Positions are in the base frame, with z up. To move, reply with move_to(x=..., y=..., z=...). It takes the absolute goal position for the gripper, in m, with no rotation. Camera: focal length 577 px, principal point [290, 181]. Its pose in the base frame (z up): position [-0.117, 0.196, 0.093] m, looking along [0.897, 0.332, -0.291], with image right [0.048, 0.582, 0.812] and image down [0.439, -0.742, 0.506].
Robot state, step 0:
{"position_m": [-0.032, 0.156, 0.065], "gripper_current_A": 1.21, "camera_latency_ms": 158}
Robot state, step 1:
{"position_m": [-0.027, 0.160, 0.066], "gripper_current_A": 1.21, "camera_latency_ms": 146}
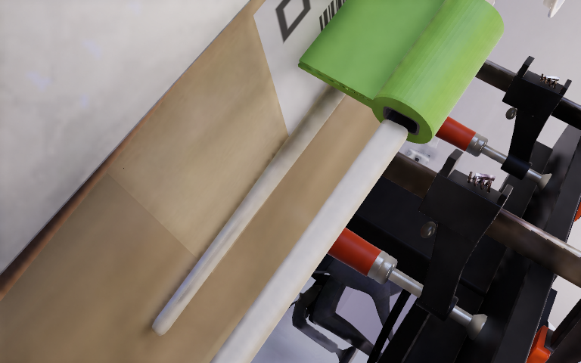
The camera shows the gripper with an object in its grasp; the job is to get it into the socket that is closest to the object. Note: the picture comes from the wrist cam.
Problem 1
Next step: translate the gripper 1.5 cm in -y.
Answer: move_to(x=-0.027, y=0.145, z=0.066)

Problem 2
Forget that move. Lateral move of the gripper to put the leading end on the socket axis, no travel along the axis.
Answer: move_to(x=-0.027, y=0.160, z=0.066)

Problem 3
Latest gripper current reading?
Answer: 1.21 A
